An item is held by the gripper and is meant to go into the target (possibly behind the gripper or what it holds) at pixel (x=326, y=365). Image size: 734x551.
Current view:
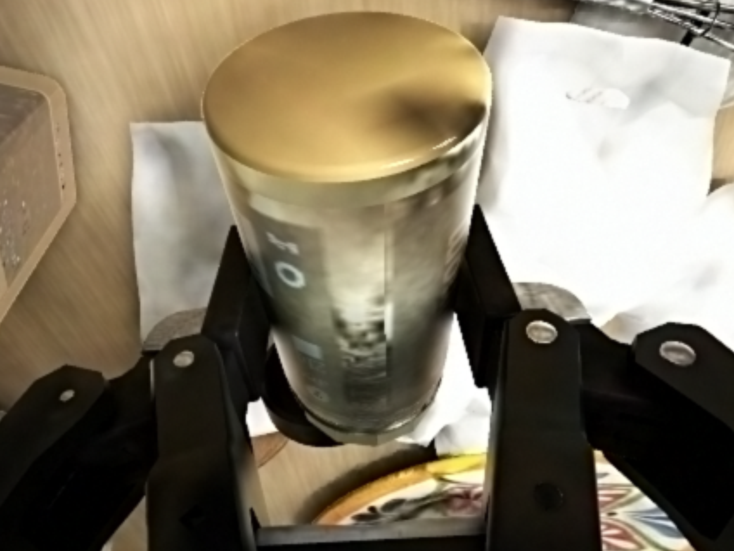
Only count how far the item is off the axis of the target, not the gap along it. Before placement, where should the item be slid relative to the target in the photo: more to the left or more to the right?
It should be slid more to the left.
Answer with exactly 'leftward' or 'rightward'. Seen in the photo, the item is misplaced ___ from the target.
rightward
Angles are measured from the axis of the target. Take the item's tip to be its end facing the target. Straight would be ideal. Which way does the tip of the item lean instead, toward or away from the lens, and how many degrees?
Away from the lens, 13°
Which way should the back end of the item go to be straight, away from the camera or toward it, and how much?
Away from the camera, 13 degrees.
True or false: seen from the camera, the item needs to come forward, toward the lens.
False
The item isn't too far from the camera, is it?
No, it isn't.
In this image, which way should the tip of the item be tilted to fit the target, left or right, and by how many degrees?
Right, 2 degrees
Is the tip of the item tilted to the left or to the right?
The tip is tilted to the left.
